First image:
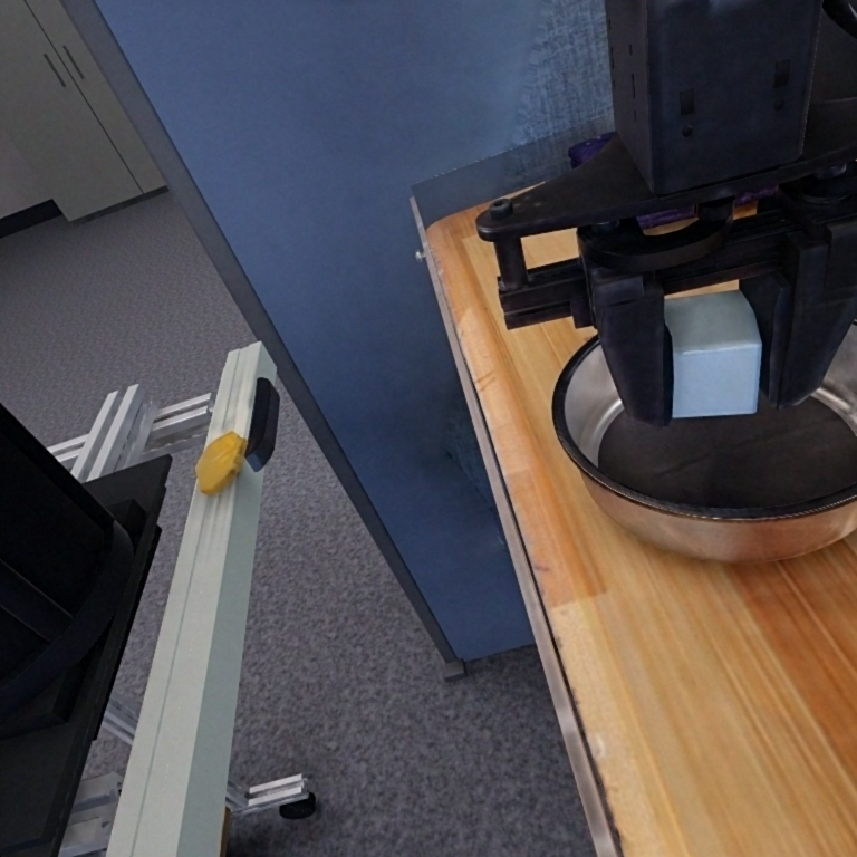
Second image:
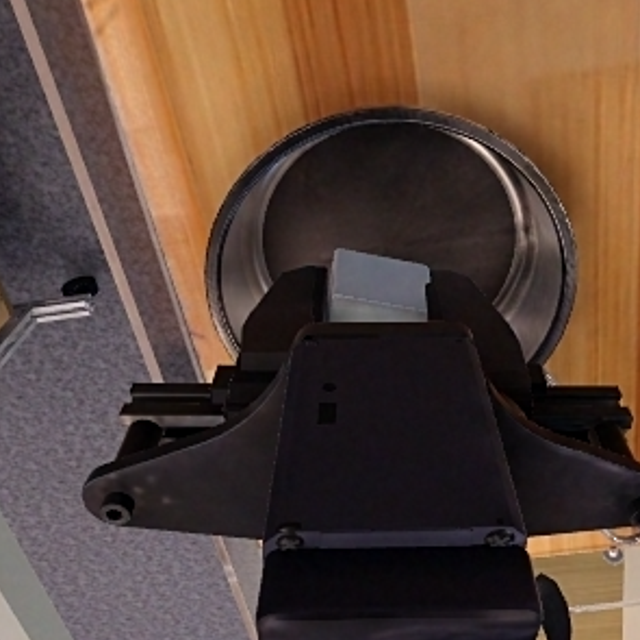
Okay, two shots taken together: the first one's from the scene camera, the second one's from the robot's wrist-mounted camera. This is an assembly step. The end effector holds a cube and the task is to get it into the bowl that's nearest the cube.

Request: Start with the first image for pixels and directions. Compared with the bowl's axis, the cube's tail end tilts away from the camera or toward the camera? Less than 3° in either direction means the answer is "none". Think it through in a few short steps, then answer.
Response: Leading end at [703, 387]
20 mm back along its center line: [703, 329]
If it were straight, that would be at [702, 328]
The difference has a component of 0.8 px toward the camera
At about 2.27 px/mm, that's 0.8 / 2.27 = 0.4 mm
Its tail end leans asin(0.4 / 20) = 1° that way, so its leading end points away from the camera
So: none
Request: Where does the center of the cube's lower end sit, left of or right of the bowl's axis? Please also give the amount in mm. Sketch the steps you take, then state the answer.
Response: Leading end at [703, 387], bowl at [720, 385]
Gap along the axis ≈ 1.2 mm
Pushed straight in, it lands at [703, 390]
Its miss has a component of 17.3 px left
Scale that way ≈ 3.91 px/mm
Offset = 17.3 / 3.91 = 4.4 mm
So: left, 4.4 mm
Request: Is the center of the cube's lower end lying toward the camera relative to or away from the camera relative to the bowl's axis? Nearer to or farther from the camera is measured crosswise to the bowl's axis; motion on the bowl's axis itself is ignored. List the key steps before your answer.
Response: The first image: leading end at [703, 387], bowl at [720, 385]
The second image: leading end at [372, 297], bowl at [391, 292]
Let g be the gap along the axis, d the offset away from the first image's camera, and s the offset to the right in the first image
s ≈ -4.4 mm
In the first image it looks -0.4 mm out along the axis: 0.76 g + 0.65 d + 0.01 s = -0.4
In the second image it looks 0.9 mm out along the axis: 0.49 g - 0.82 d + 0.3 s = 0.9
Solving: g = 1.2 mm, d = -2.0 mm
So: toward
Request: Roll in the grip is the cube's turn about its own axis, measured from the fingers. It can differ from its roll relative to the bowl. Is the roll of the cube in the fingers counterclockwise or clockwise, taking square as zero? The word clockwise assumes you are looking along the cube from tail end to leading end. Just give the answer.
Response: clockwise
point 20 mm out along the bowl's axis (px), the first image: [721, 327]
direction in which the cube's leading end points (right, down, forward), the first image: [0.29, 0.71, 0.65]
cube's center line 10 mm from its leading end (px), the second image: [373, 318]
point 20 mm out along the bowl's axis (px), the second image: [393, 335]
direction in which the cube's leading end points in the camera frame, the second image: [-0.03, -0.48, 0.88]
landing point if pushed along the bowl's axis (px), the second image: [372, 294]
